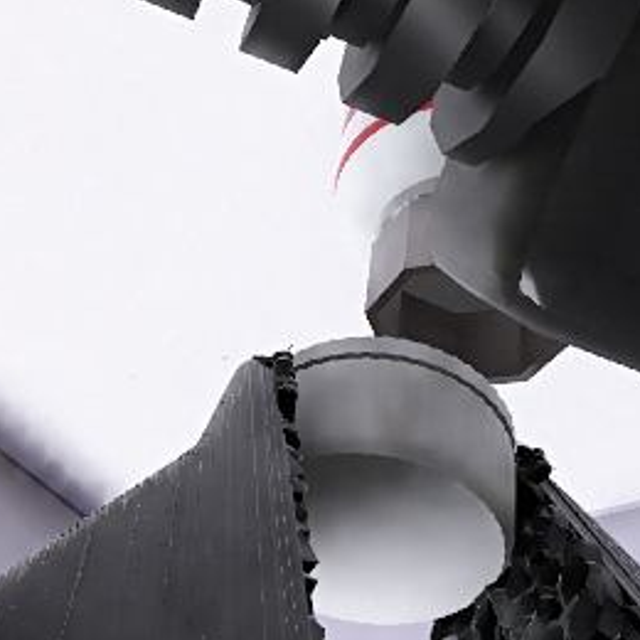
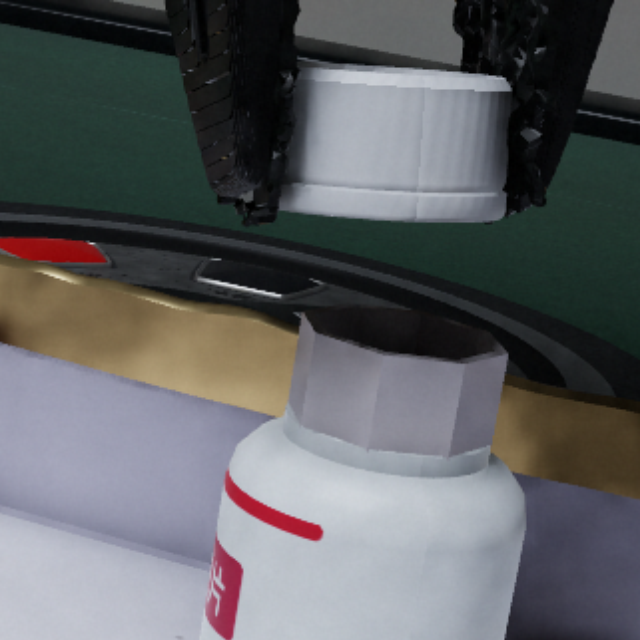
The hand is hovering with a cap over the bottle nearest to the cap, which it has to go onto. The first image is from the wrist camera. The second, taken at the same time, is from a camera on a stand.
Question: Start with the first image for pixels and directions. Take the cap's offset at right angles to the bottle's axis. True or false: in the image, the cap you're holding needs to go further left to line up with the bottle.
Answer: False

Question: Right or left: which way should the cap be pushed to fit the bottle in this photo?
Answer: It should be pushed to the right.

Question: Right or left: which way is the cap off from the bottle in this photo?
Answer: It's off to the left.

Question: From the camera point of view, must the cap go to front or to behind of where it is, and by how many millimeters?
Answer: To front, 1.2 mm

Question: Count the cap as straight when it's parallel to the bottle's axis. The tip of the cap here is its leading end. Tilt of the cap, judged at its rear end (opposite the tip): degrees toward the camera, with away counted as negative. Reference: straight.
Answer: 8.1°
